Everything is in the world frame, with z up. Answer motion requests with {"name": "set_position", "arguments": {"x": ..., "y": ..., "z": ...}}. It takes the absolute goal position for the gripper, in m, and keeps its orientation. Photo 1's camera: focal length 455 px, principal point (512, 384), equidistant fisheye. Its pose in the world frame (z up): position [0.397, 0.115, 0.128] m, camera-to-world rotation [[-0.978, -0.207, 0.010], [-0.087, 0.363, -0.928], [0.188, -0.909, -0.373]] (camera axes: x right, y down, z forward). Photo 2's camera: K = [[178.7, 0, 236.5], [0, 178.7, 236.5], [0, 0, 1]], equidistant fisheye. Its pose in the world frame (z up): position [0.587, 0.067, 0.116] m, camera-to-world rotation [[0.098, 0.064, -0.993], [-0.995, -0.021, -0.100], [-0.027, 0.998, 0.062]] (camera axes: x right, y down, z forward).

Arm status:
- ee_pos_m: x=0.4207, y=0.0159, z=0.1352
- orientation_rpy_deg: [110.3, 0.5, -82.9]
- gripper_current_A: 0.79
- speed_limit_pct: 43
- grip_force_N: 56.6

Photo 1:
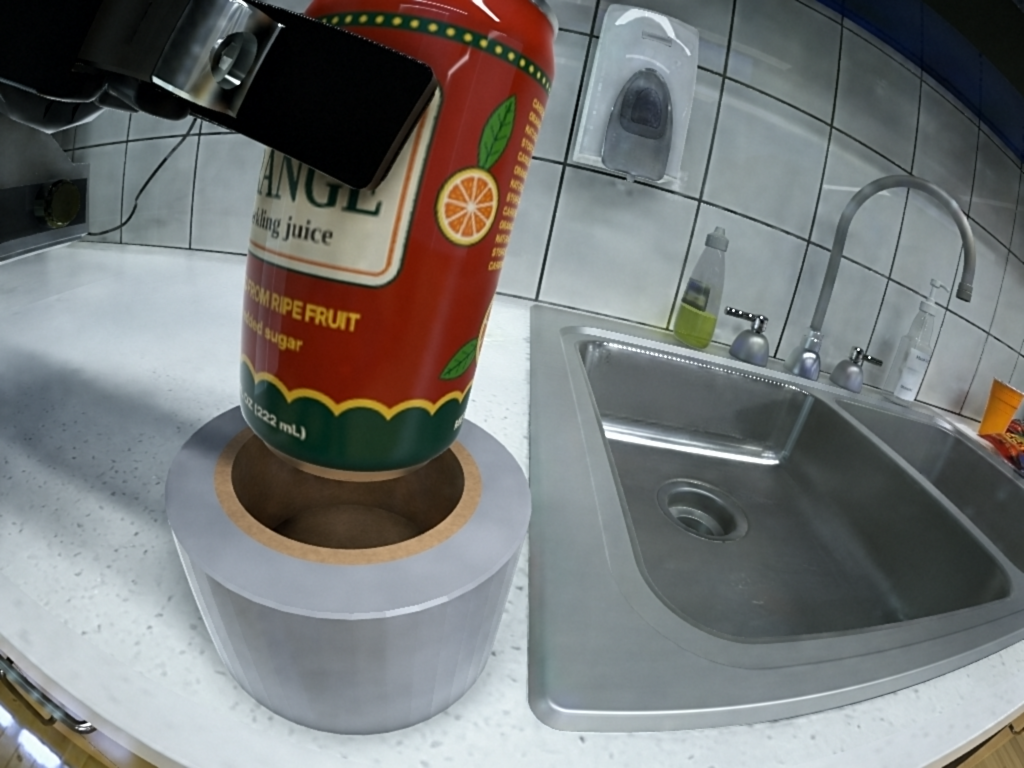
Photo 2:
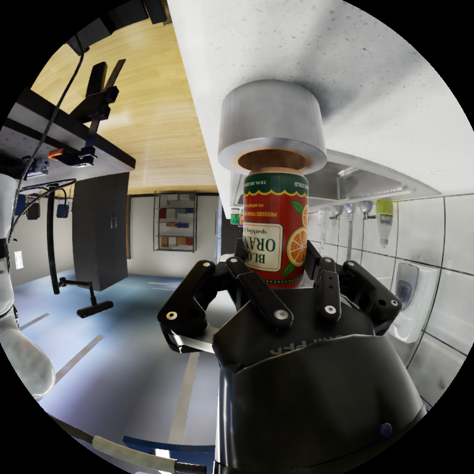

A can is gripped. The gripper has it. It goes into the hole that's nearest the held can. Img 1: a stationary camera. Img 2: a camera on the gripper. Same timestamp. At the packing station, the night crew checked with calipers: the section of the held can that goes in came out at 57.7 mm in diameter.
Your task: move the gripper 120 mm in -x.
{"name": "set_position", "arguments": {"x": 0.3007, "y": 0.0159, "z": 0.1352}}

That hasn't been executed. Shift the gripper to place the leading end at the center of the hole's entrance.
{"name": "set_position", "arguments": {"x": 0.4196, "y": 0.0189, "z": 0.1252}}
